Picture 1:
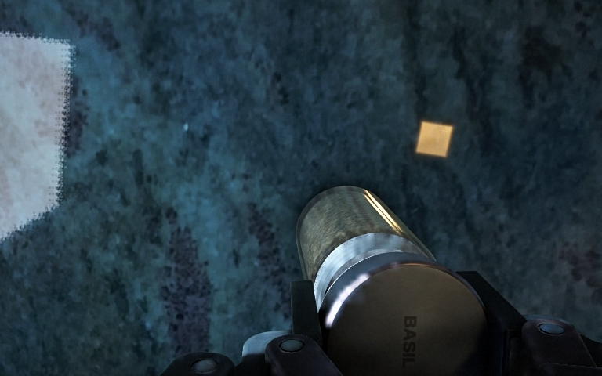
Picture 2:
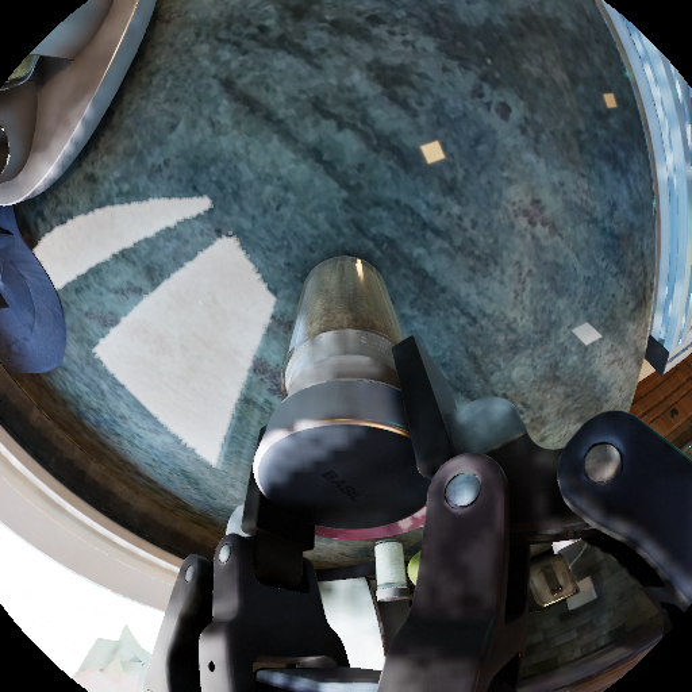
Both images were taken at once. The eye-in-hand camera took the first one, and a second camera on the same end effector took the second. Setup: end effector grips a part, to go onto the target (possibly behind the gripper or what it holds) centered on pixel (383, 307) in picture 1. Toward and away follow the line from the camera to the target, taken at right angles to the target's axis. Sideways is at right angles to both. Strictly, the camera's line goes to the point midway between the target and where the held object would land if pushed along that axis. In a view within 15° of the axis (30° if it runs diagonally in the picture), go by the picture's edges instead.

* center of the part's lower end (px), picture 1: [394, 330]
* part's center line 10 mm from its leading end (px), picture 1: [404, 343]
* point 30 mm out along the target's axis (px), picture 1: [407, 357]
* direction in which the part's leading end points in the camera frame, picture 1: [-0.09, -0.09, 0.99]
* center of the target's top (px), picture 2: [348, 407]
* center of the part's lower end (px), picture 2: [351, 446]
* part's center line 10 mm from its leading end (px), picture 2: [350, 475]
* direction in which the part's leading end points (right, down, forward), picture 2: [0.03, -0.47, 0.88]
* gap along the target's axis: 14.3 mm
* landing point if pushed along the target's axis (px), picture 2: [350, 407]
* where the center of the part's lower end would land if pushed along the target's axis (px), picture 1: [383, 308]
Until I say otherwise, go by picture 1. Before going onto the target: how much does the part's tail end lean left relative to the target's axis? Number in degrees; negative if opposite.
-4
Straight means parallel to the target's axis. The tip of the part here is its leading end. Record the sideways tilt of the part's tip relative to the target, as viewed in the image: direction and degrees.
Left, 4°
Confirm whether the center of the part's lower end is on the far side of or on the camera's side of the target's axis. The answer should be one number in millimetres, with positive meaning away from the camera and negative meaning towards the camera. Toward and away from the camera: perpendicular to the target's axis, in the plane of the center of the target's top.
0.5
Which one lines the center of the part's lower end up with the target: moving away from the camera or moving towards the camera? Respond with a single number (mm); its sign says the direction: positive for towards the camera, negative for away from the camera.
0.5
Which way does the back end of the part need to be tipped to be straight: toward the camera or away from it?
The back end needs to be tipped away from the camera.
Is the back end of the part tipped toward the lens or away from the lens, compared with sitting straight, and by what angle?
Toward the lens, 5°
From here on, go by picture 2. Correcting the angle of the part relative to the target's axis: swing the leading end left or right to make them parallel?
left
